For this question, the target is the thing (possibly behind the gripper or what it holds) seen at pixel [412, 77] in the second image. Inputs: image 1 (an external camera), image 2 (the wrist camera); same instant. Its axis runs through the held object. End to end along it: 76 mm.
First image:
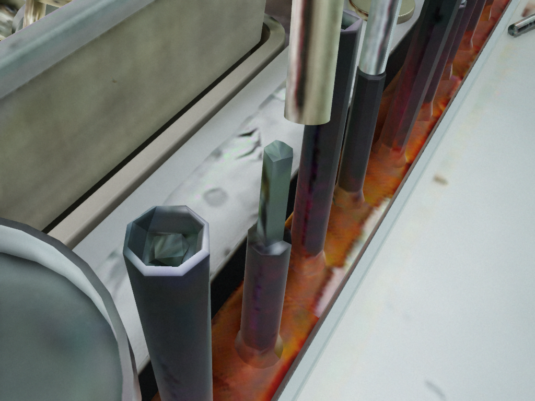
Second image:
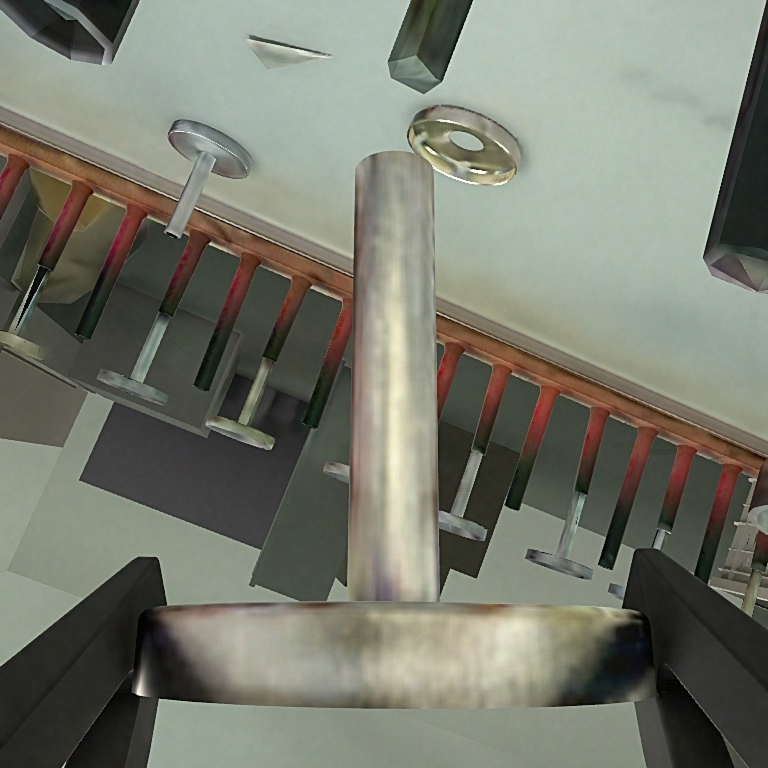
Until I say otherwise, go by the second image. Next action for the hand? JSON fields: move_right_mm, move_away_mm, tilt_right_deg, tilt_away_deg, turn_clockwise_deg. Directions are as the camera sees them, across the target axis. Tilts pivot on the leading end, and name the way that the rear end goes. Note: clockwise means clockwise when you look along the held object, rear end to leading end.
{"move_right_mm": -3.1, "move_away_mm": -5.8, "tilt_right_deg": -19, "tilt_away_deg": 11, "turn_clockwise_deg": 0}
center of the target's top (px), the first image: x=278, y=149
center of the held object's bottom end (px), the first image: x=306, y=117
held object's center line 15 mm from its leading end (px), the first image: x=312, y=60
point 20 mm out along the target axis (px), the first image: x=284, y=93
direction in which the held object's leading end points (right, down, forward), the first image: [-0.06, 0.88, 0.47]
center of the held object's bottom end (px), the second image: x=394, y=173
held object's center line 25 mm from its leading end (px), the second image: x=394, y=321
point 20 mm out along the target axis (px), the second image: x=364, y=193
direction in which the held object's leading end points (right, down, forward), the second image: [0.01, -0.95, 0.30]
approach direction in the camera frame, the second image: [0.36, -0.92, 0.17]
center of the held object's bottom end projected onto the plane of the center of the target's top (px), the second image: x=423, y=103
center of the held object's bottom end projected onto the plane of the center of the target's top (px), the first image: x=301, y=151

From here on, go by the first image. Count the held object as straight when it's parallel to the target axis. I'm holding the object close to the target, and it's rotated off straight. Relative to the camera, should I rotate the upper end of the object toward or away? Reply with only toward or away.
toward

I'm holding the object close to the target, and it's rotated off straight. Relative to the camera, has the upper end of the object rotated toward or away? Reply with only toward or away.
away
